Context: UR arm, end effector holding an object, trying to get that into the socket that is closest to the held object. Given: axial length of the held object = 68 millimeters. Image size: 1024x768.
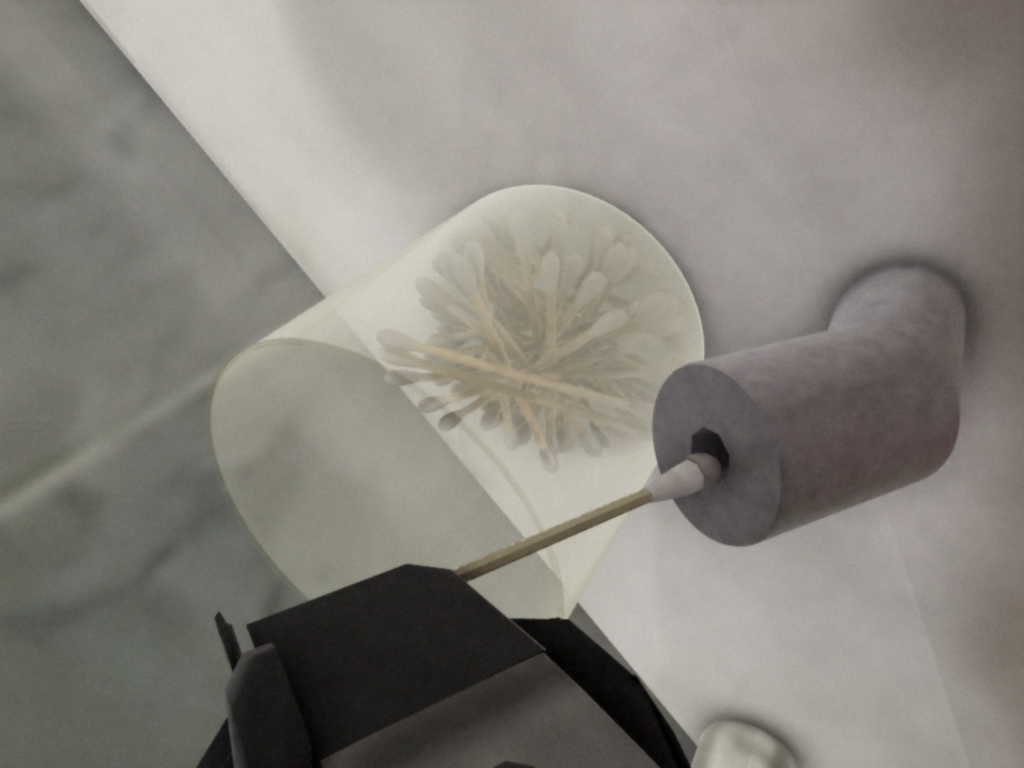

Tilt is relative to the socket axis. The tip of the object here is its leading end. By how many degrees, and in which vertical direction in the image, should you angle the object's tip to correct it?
4° down
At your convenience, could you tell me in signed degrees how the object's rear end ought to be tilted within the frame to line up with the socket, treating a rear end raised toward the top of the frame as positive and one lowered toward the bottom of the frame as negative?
+4°
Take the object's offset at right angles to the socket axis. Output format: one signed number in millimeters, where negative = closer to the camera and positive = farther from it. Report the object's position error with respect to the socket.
-1.7
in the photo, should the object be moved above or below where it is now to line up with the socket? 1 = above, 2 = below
1
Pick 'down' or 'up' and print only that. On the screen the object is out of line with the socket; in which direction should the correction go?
up
